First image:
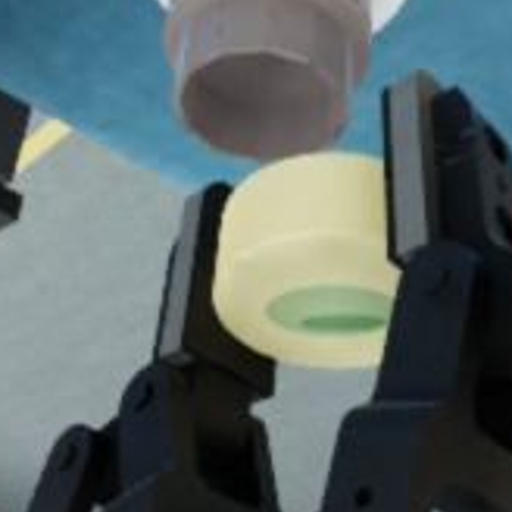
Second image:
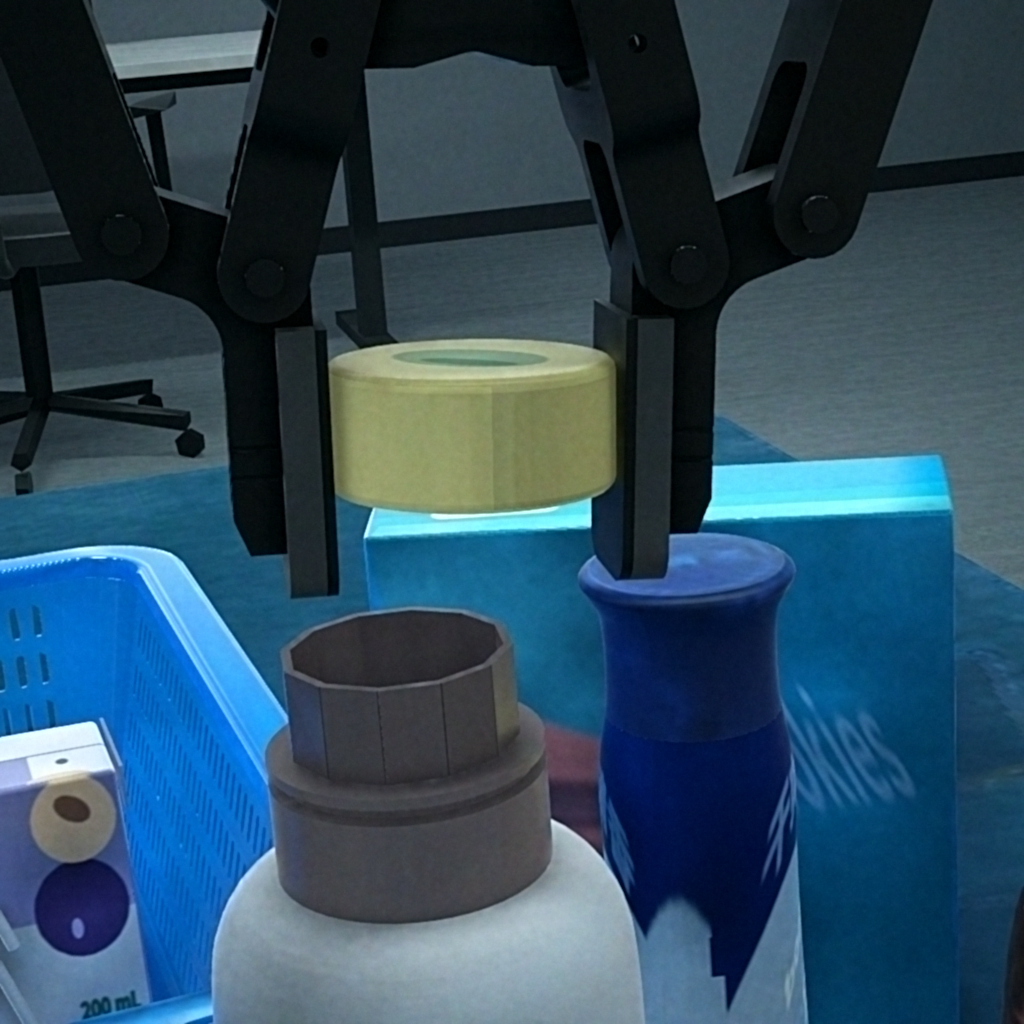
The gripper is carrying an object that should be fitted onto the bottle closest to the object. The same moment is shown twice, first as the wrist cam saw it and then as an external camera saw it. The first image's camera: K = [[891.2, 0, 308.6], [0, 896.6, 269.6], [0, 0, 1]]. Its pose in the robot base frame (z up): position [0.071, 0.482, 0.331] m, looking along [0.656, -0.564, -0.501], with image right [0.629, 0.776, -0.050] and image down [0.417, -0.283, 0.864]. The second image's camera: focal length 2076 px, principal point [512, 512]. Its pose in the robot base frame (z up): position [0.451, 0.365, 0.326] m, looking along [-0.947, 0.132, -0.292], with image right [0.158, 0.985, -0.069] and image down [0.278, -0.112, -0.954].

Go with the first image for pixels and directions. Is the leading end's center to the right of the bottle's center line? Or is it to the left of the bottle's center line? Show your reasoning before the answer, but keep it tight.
Leading end at [335, 226], bottle at [261, 110]
Gap along the axis ≈ 25.9 mm
Pushed straight on, it lands at [340, 112]
Its miss has a component of 79.2 px right
Scale that way ≈ 5.2 px/mm
Offset = 79.2 / 5.2 = 15.2 mm
Answer: right
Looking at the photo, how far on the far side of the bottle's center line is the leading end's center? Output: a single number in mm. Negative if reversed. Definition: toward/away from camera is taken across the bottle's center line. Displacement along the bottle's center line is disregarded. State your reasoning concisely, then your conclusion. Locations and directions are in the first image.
The first image: leading end at [335, 226], bottle at [261, 110]
The second image: leading end at [472, 485], bottle at [395, 646]
Let g be the gap along the axis, d the offset away from the first image's camera, and s the offset to the right in the first image
s ≈ 15.2 mm
In the first image it looks 18.6 mm out along the axis: 0.77 g + 0.64 d - 0.04 s = 18.6
In the second image it looks 21.4 mm out along the axis: 0.94 g - 0.28 d - 0.21 s = 21.4
Solving: g = 25.8 mm, d = -1.1 mm
Answer: -1.1
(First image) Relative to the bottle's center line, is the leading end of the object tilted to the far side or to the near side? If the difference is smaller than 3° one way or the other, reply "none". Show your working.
If it were straight, the object would be seen about 57° from end-on
It's seen about 52° from end-on
Its rear end leans 57 - 52 = 5° to the near side, so its leading end points to the far side
Answer: far side
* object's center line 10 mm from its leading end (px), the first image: [334, 272]
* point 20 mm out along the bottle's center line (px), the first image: [252, 196]
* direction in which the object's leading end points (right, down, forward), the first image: [0.04, -0.81, 0.58]
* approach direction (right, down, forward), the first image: [0.05, -0.86, 0.50]
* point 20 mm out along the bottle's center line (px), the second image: [383, 516]
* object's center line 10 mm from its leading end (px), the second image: [470, 414]
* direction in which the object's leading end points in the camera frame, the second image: [0.02, 0.98, 0.22]
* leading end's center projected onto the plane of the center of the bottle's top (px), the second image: [485, 658]
